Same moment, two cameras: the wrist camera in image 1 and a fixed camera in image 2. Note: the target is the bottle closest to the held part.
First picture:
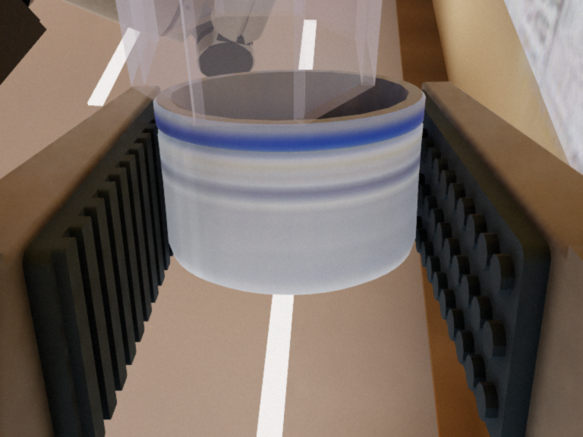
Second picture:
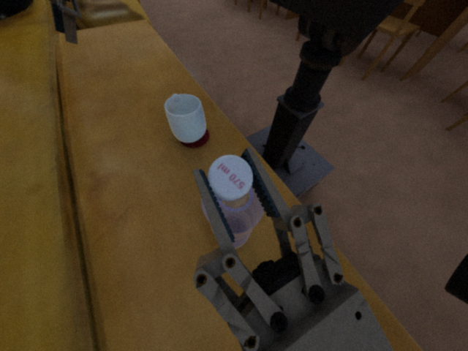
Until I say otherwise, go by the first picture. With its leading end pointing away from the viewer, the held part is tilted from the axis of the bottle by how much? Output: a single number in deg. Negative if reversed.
+19
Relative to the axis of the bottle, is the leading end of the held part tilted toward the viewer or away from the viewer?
away
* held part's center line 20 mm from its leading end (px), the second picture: (231, 176)
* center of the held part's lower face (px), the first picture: (289, 92)
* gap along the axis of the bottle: 0.7 cm
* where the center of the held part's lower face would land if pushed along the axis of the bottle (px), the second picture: (227, 184)
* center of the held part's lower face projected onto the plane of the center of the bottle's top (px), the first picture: (288, 41)
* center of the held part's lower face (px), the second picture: (227, 180)
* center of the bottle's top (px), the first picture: (256, 61)
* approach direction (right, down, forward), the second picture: [-0.02, 0.49, 0.87]
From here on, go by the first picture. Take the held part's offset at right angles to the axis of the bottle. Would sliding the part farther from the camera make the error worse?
Yes
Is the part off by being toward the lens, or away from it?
Away from the lens, 5 mm.
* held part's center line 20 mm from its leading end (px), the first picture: (292, 237)
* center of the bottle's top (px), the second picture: (234, 187)
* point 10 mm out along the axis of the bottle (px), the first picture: (259, 134)
